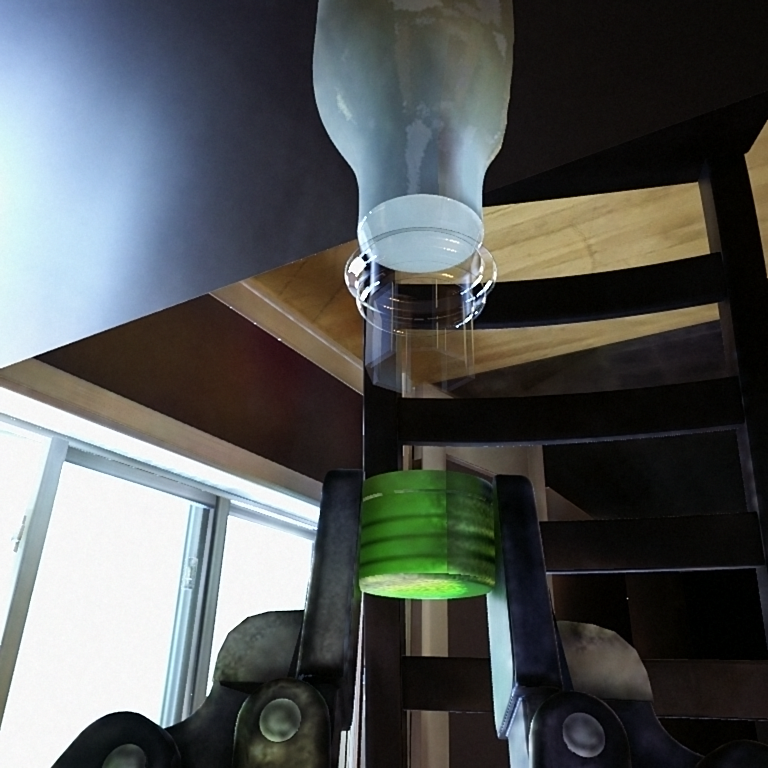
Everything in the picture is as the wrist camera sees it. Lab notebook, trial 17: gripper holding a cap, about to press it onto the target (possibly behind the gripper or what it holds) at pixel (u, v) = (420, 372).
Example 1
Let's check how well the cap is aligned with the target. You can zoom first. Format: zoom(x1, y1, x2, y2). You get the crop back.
zoom(220, 310, 590, 680)
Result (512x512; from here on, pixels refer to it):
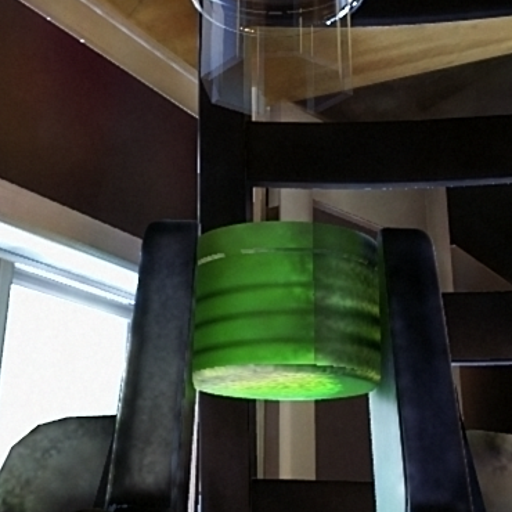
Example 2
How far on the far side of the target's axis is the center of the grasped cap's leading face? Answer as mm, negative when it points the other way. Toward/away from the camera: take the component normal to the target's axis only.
+11.2
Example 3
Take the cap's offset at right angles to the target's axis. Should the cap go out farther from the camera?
No
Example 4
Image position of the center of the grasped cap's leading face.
(283, 250)
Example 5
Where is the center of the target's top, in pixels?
(277, 86)
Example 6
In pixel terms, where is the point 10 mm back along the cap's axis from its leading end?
(284, 325)
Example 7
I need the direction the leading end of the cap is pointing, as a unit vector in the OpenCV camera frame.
[0.02, -0.90, 0.43]
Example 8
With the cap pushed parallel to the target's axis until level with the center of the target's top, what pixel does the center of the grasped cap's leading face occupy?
(282, 120)
